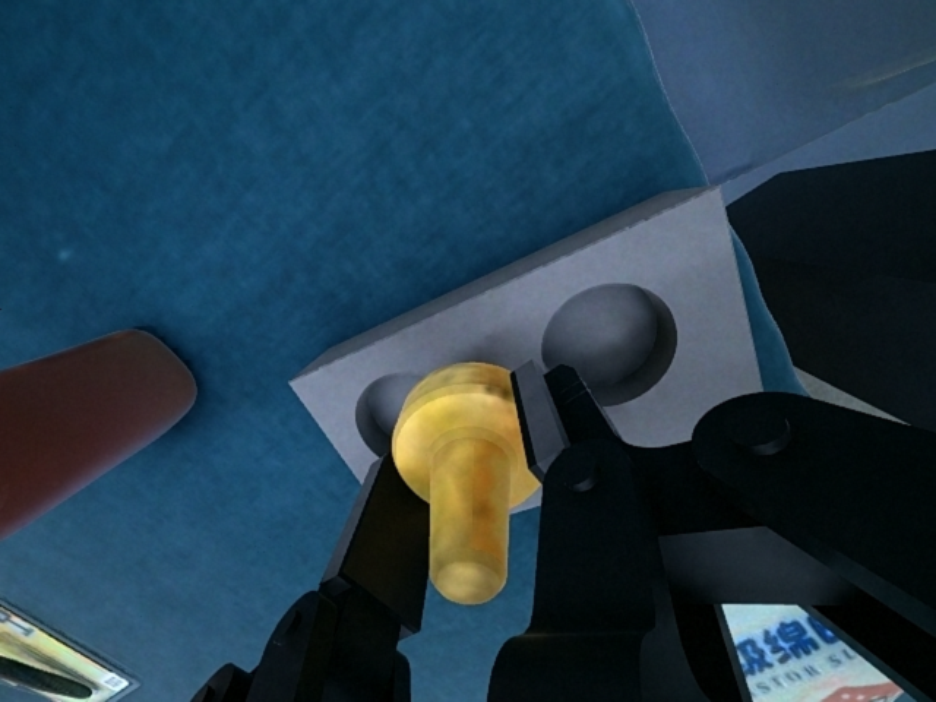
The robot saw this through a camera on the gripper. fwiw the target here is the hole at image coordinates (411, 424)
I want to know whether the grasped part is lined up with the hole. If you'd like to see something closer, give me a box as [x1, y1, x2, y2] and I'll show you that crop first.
[330, 180, 760, 610]
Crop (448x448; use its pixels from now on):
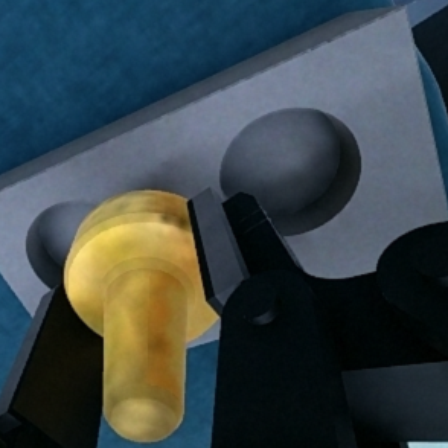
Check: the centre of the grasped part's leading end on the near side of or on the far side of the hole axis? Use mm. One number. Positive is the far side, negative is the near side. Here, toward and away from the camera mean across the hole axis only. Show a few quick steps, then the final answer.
Leading end at (148, 256), hole at (84, 254)
Gap along the axis ≈ 22.7 mm
Pushed straight in, it lands at (152, 218)
Its miss has a component of 52.4 px to the near side
Scale that way ≈ 2.46 px/mm
Offset = 52.4 / 2.46 = 21.3 mm
Answer: -21.3
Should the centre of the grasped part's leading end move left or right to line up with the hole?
left
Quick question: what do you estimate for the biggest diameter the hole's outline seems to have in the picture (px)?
121
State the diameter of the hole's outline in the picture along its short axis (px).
100
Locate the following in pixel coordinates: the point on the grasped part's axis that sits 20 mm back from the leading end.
(145, 306)
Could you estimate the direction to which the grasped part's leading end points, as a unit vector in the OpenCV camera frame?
[0.05, -0.37, 0.93]
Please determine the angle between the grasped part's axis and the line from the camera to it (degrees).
34
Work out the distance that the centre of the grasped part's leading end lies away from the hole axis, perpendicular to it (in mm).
29.0
